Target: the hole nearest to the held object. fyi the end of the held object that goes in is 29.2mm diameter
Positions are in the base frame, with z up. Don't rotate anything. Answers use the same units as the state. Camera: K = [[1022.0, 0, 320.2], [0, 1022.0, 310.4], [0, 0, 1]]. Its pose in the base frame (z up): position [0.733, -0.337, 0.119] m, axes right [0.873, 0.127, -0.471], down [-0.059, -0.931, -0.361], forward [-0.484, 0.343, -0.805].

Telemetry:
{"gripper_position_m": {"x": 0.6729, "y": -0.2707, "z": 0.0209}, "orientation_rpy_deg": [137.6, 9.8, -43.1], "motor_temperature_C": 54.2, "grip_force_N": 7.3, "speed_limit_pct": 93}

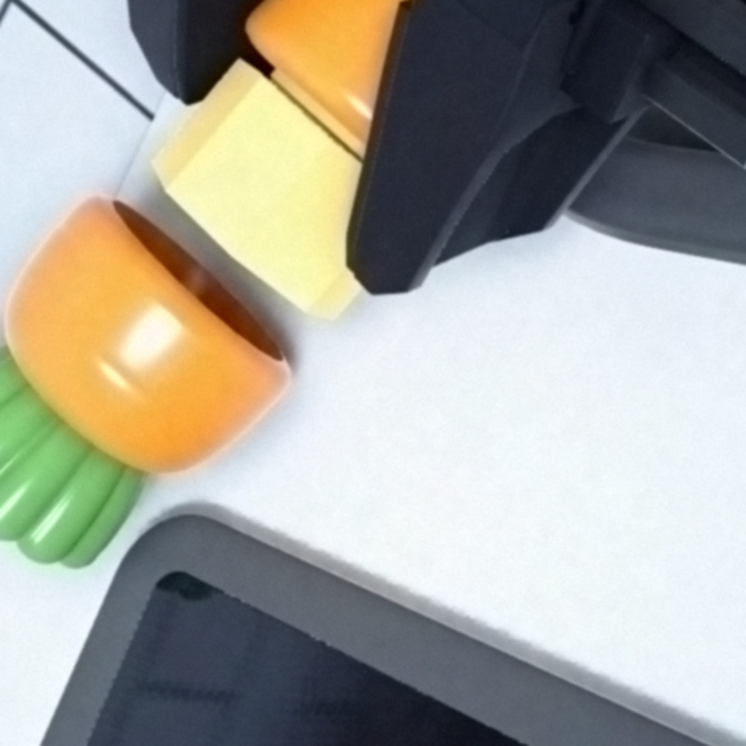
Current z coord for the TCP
0.0209 m
